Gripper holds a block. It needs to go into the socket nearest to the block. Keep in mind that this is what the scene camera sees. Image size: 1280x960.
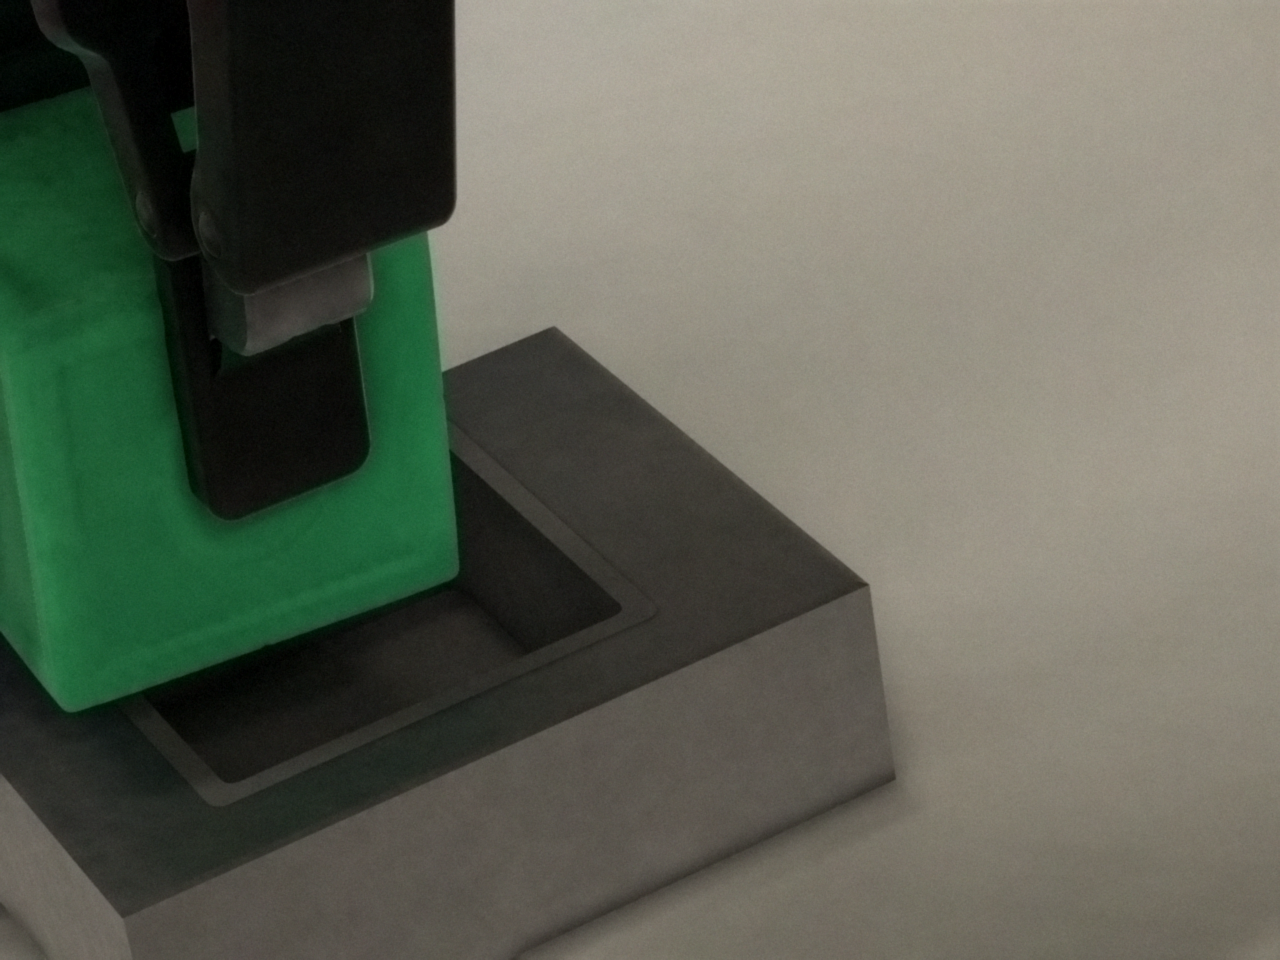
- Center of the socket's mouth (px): [331, 598]
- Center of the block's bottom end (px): [182, 549]
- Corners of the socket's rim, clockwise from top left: [43, 587], [425, 427], [629, 609], [225, 787]
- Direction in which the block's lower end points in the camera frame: [0.07, 0.84, 0.54]
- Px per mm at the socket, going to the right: 7.8

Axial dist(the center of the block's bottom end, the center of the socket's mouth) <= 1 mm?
No
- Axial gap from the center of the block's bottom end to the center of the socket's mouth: 12.9 mm
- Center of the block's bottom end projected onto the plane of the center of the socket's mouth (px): [201, 632]

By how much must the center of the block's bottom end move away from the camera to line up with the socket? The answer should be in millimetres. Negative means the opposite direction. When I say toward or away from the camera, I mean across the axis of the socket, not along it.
1.2

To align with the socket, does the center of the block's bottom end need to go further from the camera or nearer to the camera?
Further

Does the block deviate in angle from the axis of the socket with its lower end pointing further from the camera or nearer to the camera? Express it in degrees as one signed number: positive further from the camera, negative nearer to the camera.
0.8

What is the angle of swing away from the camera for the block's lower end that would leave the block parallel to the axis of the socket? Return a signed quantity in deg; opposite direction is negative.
-0.8

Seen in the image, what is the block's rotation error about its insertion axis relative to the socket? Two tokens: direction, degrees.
clockwise 1.7

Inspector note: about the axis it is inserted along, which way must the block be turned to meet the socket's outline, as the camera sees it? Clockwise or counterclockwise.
counterclockwise

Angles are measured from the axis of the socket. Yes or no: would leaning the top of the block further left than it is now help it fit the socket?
yes

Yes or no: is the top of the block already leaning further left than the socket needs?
no
